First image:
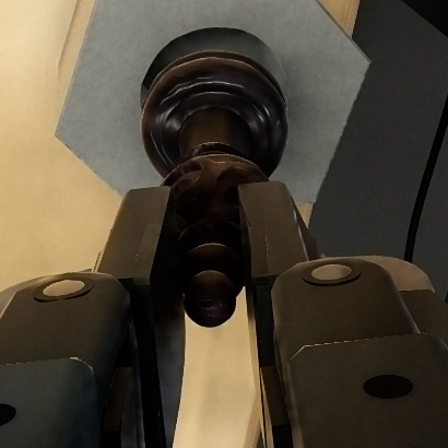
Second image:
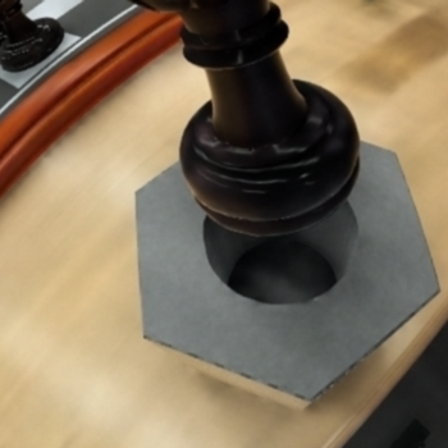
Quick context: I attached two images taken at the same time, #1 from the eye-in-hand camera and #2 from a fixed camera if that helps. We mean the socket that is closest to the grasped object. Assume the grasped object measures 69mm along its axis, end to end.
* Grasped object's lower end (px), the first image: [215, 116]
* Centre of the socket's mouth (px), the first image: [215, 98]
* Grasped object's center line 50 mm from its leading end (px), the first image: [213, 241]
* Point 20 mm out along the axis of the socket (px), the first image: [228, 133]
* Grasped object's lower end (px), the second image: [274, 168]
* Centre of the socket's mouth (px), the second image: [280, 229]
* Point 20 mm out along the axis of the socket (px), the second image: [277, 172]
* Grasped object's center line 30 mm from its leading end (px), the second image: [229, 15]
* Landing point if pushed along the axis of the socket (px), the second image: [277, 216]
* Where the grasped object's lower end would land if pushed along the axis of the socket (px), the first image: [204, 88]
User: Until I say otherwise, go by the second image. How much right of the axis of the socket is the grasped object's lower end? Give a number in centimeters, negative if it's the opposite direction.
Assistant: -0.05
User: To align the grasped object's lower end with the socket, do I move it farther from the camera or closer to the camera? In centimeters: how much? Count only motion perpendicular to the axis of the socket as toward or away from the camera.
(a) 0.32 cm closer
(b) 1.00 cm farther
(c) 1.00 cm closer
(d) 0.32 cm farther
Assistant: a
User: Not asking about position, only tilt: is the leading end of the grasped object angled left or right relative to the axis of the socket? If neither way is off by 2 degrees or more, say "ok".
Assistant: Right
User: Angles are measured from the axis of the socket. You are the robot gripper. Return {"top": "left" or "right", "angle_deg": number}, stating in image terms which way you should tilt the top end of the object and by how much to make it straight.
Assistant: {"top": "right", "angle_deg": 7}
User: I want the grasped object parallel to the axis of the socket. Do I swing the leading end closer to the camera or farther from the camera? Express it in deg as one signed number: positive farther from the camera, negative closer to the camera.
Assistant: +3
